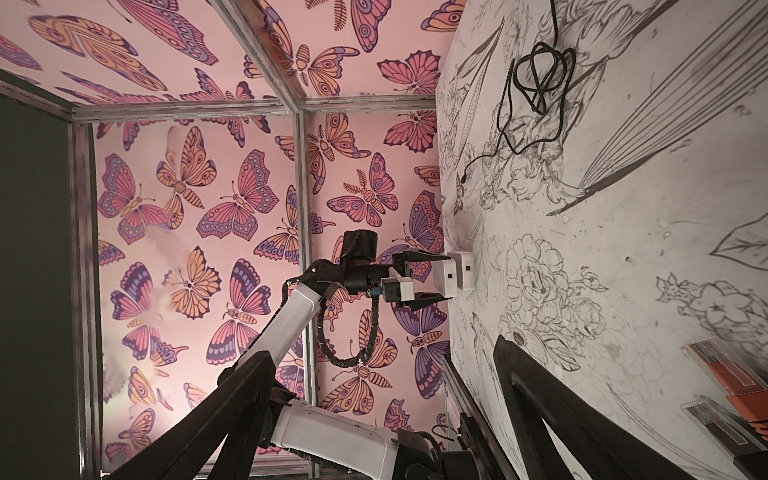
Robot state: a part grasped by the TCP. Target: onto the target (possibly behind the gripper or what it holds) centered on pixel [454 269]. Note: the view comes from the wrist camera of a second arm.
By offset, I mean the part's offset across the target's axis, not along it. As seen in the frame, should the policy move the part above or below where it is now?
Above
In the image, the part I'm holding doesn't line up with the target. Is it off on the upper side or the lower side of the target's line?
lower
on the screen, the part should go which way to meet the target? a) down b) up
b
